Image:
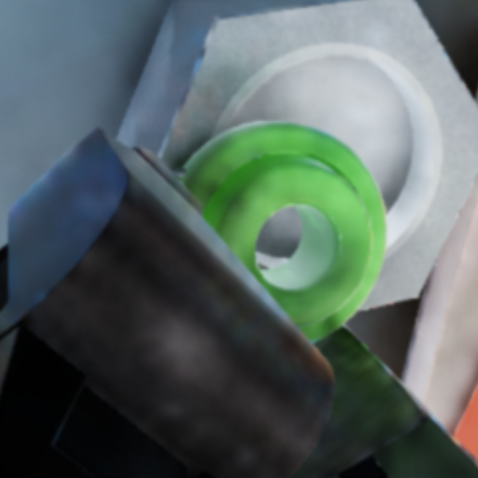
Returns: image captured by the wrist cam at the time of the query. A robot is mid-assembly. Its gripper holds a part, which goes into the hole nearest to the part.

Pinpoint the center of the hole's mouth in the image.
(327, 170)
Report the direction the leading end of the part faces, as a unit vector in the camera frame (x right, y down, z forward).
[-0.32, -0.14, 0.94]
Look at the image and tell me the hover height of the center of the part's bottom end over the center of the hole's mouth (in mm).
8.6 mm
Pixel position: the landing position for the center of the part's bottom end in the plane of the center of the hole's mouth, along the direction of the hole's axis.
(250, 214)
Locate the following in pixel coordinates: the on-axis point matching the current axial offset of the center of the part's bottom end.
(346, 186)
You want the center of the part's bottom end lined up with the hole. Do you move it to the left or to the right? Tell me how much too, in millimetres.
Right, 13.2 mm
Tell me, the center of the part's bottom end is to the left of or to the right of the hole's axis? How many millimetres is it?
Left, 13.2 mm
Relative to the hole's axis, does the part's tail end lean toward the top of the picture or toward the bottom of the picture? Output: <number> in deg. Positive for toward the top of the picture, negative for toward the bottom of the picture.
10
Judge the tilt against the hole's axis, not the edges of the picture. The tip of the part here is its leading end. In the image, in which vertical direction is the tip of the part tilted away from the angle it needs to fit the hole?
Down
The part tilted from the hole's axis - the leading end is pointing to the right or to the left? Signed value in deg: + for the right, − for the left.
-3
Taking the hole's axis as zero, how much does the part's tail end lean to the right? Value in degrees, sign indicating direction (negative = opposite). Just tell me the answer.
3
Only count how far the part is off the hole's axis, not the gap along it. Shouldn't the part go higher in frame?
Yes
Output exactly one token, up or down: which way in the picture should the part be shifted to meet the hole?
up
